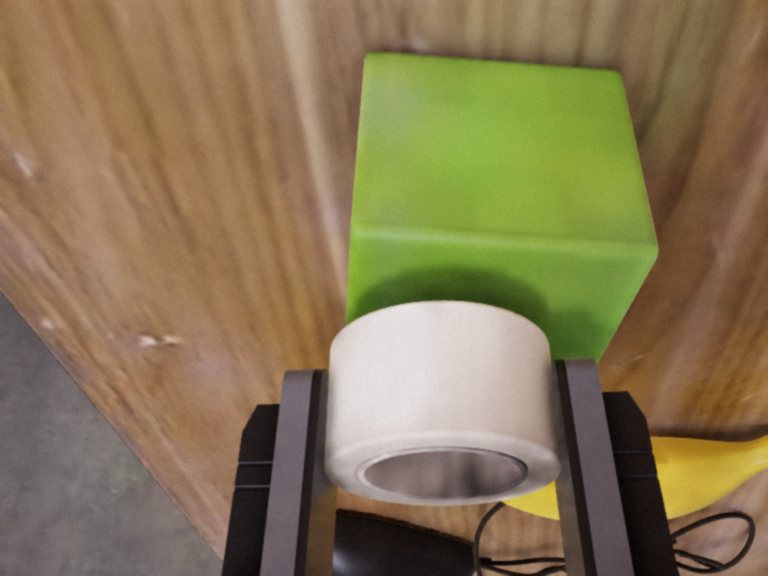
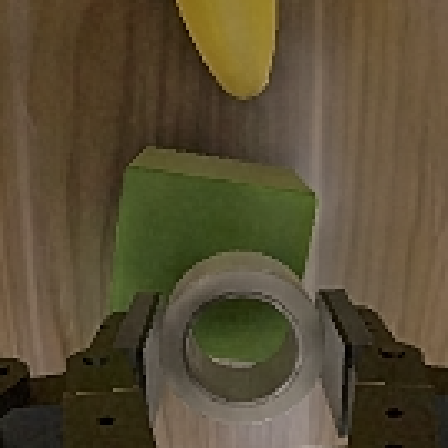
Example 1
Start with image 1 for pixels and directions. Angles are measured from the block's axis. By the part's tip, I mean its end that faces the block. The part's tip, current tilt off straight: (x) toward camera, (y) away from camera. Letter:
x
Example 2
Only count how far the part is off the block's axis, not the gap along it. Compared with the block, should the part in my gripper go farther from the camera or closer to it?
It should go farther from the camera.
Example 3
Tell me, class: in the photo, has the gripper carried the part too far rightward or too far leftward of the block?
It has carried it too far leftward.
